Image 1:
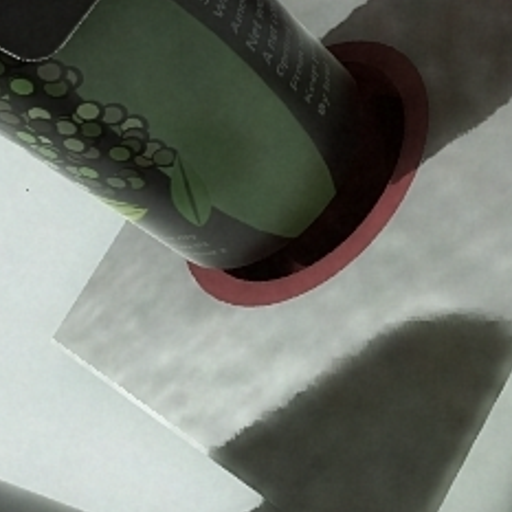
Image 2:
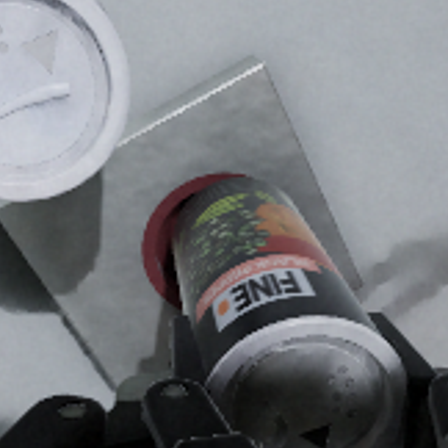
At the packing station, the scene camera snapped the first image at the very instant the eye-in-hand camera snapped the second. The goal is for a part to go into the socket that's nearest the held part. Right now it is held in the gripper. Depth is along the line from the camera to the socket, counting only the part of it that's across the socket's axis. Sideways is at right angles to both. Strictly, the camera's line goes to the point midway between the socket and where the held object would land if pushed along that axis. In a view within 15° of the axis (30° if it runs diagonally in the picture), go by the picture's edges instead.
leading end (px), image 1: (260, 158)
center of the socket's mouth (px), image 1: (297, 166)
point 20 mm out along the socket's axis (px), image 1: (216, 99)
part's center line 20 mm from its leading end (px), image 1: (180, 92)
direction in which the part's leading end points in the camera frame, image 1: [0.56, 0.47, 0.68]
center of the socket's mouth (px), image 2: (220, 248)
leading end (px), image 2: (237, 239)
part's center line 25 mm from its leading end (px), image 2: (250, 274)
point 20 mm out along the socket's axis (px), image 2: (231, 275)
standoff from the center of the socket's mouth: 3 mm
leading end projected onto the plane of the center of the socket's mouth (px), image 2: (235, 236)
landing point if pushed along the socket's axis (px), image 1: (270, 166)
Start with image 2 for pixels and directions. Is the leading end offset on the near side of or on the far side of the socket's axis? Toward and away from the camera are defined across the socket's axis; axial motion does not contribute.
near side
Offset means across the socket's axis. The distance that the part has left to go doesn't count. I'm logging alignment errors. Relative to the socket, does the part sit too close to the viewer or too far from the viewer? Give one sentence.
It sits too close to the viewer.
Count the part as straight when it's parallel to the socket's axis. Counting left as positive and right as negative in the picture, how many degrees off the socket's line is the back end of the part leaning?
2°
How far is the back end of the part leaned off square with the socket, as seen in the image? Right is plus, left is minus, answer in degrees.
-2°
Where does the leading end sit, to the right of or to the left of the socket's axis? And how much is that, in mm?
6 mm right
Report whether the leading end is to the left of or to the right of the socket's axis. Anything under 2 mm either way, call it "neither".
right
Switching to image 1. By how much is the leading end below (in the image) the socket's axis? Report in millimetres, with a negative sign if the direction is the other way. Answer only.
3
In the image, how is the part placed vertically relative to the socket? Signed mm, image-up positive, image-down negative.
-3 mm
